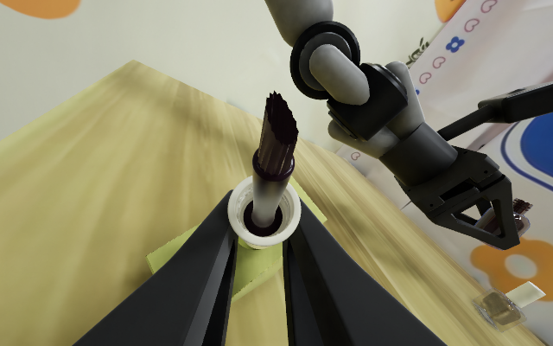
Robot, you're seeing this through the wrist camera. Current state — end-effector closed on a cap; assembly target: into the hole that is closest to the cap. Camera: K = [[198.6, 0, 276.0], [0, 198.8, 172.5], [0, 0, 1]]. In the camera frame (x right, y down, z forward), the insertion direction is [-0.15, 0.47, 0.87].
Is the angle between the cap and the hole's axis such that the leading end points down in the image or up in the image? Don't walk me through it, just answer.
up
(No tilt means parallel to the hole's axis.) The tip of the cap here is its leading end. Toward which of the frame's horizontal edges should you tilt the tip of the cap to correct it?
Toward the bottom edge
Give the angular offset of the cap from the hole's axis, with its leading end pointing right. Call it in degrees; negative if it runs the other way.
3
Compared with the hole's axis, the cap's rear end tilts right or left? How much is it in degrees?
3° left
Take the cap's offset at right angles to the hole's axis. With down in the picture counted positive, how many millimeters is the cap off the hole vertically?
2.8 mm
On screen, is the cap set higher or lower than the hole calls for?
lower
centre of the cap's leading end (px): (260, 229)
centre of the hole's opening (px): (255, 226)
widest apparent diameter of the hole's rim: 45 px
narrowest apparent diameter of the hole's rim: 44 px
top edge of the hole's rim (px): (256, 205)
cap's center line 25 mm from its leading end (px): (262, 218)
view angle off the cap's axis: 7°
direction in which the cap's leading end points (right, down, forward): [-0.10, 0.38, 0.92]
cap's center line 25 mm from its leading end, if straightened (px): (267, 210)
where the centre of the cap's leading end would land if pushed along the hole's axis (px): (258, 232)
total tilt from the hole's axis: 7°
